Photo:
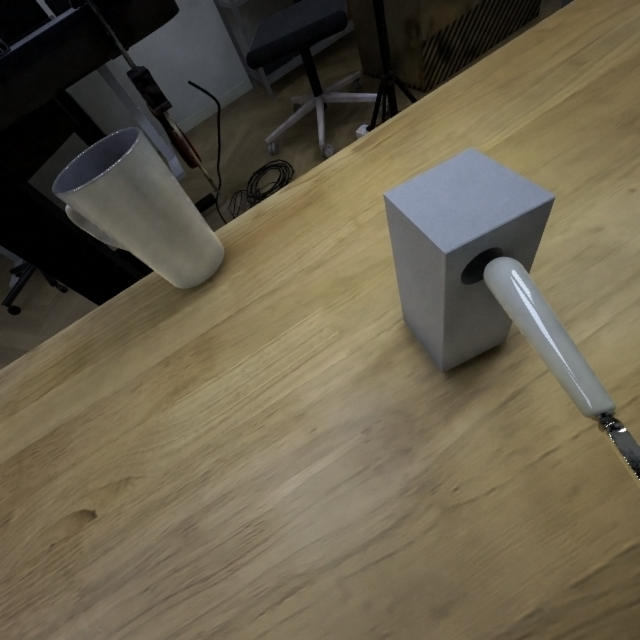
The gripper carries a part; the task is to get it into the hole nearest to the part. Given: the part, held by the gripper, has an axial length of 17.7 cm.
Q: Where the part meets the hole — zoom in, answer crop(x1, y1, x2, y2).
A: crop(430, 210, 620, 400)
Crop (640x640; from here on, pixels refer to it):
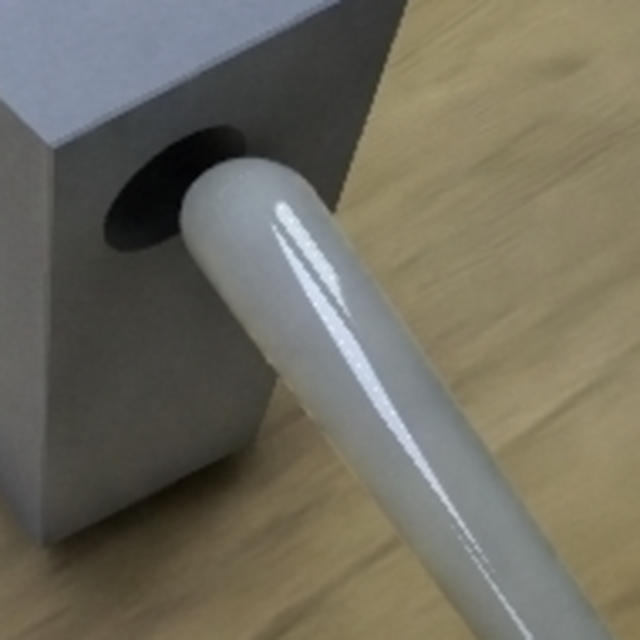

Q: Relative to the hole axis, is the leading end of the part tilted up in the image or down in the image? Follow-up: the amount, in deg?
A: Up, 11°

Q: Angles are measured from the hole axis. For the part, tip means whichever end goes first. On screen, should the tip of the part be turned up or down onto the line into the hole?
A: down

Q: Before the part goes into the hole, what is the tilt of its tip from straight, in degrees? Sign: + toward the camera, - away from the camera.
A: -4°

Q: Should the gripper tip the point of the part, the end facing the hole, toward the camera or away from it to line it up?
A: Toward the camera
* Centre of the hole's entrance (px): [174, 191]
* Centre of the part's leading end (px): [215, 173]
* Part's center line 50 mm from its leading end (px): [494, 565]
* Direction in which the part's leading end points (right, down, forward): [-0.18, -0.80, 0.57]
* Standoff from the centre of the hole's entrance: 2.5 mm
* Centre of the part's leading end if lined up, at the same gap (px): [188, 204]
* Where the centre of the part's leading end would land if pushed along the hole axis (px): [201, 161]
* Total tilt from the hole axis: 11°
